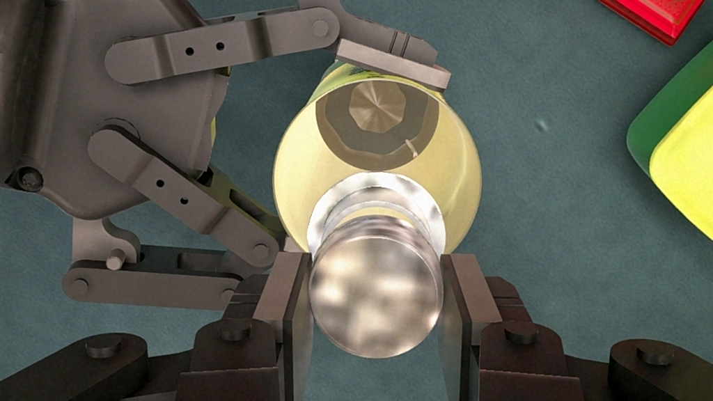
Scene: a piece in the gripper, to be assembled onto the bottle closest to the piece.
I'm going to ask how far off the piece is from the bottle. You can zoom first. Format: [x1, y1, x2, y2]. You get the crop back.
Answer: [250, 141, 510, 401]
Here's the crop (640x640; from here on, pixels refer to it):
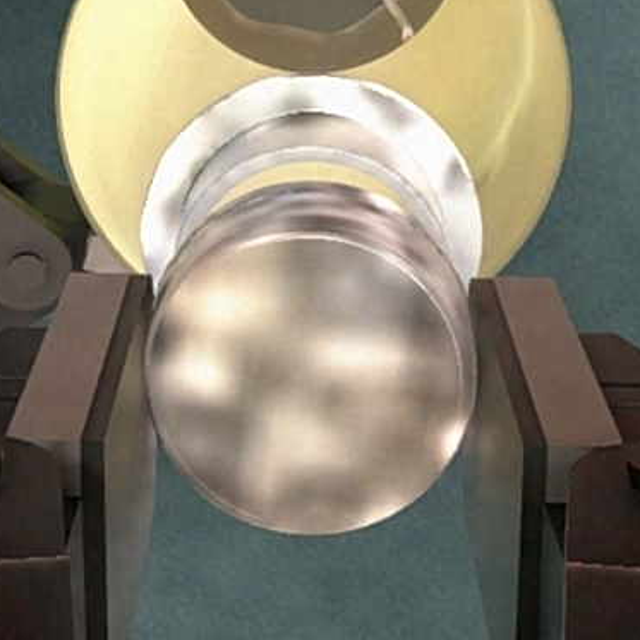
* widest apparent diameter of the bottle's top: 280 px
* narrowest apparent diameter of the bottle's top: 263 px
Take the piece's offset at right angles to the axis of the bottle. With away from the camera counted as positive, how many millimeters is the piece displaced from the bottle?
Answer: 3.8 mm
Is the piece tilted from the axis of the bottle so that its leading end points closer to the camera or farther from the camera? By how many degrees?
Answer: farther, 4 degrees
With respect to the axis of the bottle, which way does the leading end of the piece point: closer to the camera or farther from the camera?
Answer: farther
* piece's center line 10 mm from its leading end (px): (310, 373)
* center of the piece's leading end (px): (310, 336)
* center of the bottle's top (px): (311, 280)
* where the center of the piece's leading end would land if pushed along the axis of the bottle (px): (310, 321)
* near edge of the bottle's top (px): (308, 144)
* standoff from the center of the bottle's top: 3.5 mm
